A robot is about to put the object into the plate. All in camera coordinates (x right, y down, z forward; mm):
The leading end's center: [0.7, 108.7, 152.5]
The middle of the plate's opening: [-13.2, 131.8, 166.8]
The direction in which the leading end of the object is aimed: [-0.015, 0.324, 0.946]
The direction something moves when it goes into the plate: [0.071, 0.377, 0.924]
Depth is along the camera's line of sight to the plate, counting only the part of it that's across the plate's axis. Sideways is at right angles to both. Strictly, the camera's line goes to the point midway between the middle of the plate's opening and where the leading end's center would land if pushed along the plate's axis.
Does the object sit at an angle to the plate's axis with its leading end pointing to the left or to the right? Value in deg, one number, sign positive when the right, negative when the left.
-6
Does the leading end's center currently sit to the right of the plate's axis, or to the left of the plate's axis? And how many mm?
Right, 9 mm
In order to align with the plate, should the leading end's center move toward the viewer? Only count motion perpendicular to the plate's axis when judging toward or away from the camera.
No
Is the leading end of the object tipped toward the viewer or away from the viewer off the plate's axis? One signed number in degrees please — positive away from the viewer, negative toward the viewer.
-1
